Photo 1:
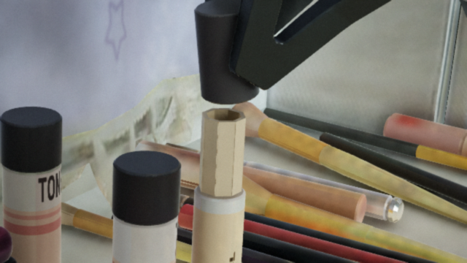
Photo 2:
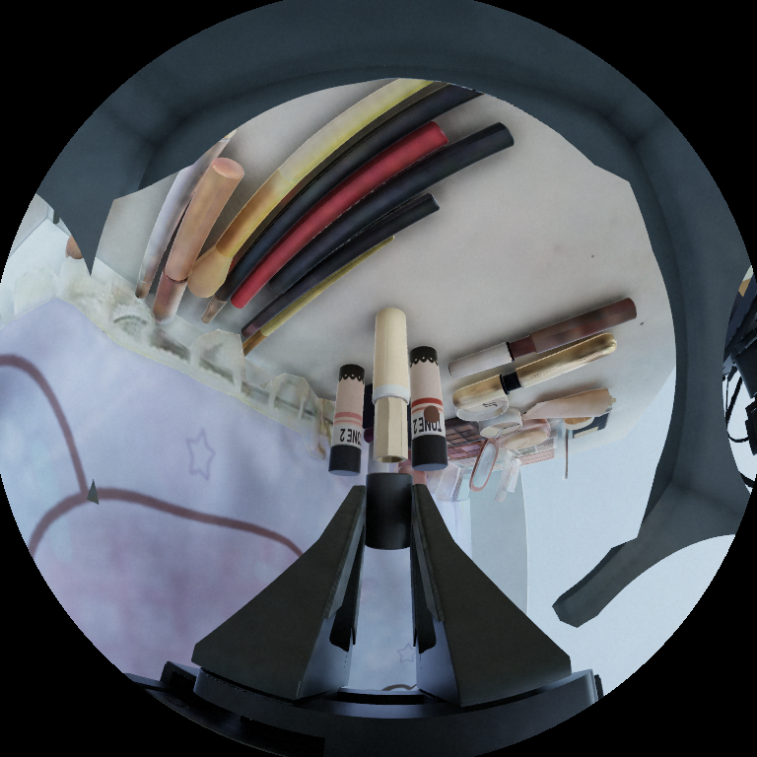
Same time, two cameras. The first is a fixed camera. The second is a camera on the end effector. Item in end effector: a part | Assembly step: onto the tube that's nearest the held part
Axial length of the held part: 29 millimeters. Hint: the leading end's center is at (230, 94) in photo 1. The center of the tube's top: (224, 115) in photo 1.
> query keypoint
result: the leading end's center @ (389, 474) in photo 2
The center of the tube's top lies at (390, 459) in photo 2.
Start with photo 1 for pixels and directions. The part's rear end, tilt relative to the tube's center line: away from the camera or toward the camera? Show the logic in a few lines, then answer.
If it were straight, the part would be seen about 72° from end-on
It's seen about 69° from end-on
Its rear end leans 72 - 69 = 3° toward the camera, so its leading end points away from the camera
Answer: toward
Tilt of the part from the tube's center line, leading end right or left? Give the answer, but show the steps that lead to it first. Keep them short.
Leading end at (230, 94)
20 mm back along its center line: (226, 34)
If it were straight, that would be at (233, 33)
The difference has a component of 7.8 px left
At about 3.22 px/mm, that's 7.8 / 3.22 = 2.4 mm
Its rear end leans asin(2.4 / 20) = 7° that way, so its leading end points right
Answer: right
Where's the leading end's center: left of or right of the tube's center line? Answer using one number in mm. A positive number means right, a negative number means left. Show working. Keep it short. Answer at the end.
Leading end at (230, 94), tube at (224, 115)
Gap along the axis ≈ 6.5 mm
Pushed straight on, it lands at (229, 114)
Its miss has a component of 5.3 px right
Scale that way ≈ 3.14 px/mm
Offset = 5.3 / 3.14 = 1.7 mm
Answer: 1.7
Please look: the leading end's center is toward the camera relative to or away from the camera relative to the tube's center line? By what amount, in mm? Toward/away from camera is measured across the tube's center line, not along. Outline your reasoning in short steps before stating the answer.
Photo 1: leading end at (230, 94), tube at (224, 115)
Photo 2: leading end at (389, 474), tube at (390, 459)
Let g be the gap along the axis, d the offset away from photo 1's camera, and s the offset to the right in photo 1
s ≈ 1.7 mm
In photo 1 it looks 6.5 mm out along the axis: 0.95 g + 0.33 d = 6.5
In photo 2 it looks -0.4 mm across the axis (right is positive): -0.9 d + 0.44 s = -0.4
Solving: g = 6.4 mm, d = 1.3 mm
Answer: away, 1.3 mm
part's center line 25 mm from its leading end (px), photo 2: (388, 535)
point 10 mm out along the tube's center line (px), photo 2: (390, 483)
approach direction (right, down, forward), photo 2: [0.02, -0.85, 0.52]
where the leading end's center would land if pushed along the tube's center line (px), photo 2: (389, 458)
